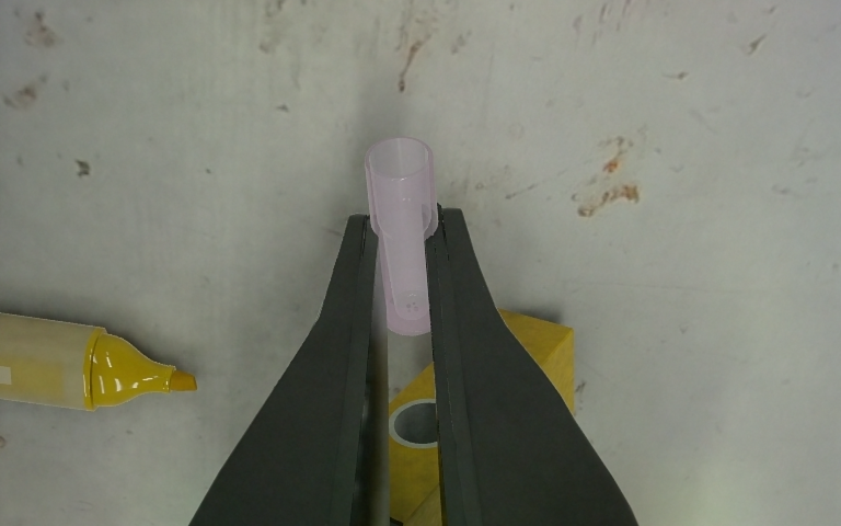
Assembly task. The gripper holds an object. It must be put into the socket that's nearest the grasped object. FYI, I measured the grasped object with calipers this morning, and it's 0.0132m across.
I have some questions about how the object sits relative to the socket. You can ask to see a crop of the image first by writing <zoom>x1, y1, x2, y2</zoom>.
<zoom>270, 50, 710, 490</zoom>
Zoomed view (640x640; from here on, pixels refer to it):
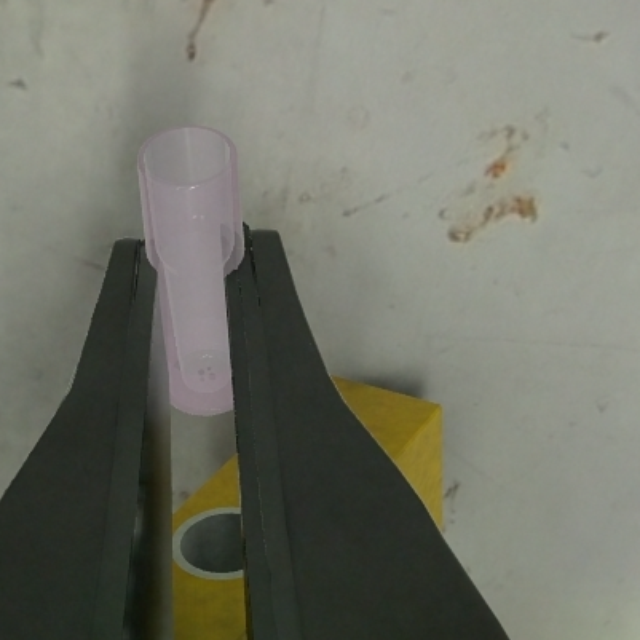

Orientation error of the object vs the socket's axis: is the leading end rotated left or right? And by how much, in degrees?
left, 1°

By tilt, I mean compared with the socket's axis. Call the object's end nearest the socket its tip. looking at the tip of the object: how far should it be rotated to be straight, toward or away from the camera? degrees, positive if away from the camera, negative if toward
-17°

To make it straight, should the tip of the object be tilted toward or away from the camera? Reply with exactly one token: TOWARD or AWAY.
TOWARD

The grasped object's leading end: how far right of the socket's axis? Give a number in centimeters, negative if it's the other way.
-0.01
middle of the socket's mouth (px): (225, 542)
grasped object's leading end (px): (207, 379)
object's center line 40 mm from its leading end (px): (187, 154)
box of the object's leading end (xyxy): [159, 344, 254, 416]
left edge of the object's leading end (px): (159, 384)
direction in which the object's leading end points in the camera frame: [0.05, 0.69, 0.72]
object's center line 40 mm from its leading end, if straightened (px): (176, 106)
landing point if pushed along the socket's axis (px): (225, 542)
